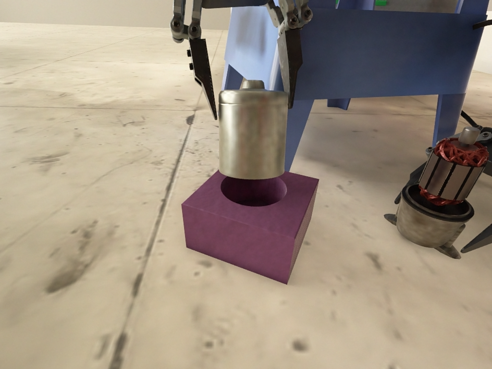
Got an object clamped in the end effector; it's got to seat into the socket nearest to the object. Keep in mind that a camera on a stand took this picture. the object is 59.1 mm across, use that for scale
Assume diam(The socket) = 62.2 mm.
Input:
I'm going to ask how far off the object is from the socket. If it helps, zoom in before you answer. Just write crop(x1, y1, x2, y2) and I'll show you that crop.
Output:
crop(140, 90, 320, 270)
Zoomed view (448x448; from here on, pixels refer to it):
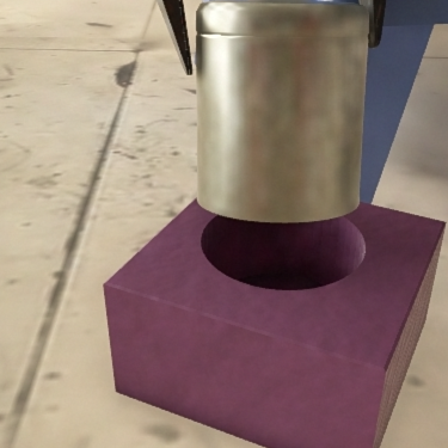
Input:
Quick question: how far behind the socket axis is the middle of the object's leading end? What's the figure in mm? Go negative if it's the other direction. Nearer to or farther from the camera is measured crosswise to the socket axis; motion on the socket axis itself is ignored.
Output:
+0.2
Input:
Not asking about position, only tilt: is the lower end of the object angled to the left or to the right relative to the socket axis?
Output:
Right
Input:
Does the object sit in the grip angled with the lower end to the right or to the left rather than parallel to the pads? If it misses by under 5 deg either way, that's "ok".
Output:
Left
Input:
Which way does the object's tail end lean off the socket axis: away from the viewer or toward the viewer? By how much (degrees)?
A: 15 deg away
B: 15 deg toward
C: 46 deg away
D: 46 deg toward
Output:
A
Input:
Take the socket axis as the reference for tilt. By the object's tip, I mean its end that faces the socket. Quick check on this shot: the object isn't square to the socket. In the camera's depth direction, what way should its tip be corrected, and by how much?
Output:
Away from the camera, 15°
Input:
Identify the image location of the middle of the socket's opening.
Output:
[283, 240]
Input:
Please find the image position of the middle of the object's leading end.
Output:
[277, 199]
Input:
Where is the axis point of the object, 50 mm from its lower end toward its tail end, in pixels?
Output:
[281, 58]
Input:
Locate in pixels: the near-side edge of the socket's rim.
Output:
[280, 290]
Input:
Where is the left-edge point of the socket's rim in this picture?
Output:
[201, 235]
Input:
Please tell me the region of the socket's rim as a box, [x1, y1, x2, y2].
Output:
[201, 199, 365, 290]
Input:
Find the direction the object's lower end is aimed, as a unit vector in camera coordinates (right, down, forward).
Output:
[-0.02, 0.95, 0.31]
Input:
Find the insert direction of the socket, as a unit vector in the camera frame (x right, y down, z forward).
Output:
[-0.03, 0.84, 0.54]
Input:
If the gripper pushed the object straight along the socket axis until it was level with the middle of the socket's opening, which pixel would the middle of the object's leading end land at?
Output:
[275, 239]
